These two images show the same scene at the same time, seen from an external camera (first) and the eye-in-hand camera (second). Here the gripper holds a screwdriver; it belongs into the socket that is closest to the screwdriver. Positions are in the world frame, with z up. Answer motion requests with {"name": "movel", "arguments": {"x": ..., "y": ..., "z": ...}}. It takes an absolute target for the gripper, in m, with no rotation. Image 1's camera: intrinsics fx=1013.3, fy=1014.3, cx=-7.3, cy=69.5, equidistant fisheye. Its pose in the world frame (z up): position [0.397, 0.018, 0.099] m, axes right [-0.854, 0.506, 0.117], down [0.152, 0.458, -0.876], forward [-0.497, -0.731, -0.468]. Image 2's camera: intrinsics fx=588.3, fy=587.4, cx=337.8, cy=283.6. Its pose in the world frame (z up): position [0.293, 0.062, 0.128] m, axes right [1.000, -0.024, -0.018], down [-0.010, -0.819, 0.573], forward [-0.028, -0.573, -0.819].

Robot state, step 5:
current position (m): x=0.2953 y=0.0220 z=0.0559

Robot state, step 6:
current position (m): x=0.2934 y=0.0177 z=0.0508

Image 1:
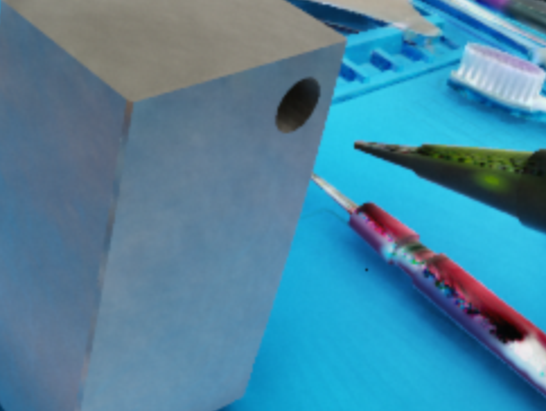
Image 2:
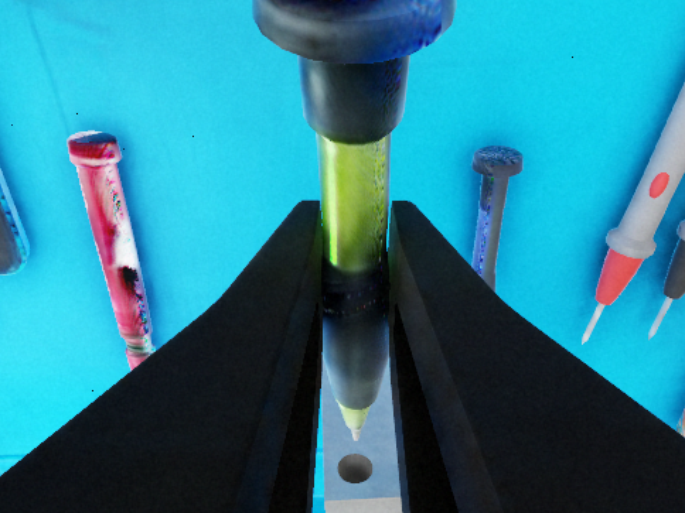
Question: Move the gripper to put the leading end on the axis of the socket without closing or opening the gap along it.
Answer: {"name": "movel", "arguments": {"x": 0.2931, "y": 0.0177, "z": 0.0504}}
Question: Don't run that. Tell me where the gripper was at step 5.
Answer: x=0.2953 y=0.0220 z=0.0559
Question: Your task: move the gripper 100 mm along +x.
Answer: {"name": "movel", "arguments": {"x": 0.3934, "y": 0.0177, "z": 0.0508}}
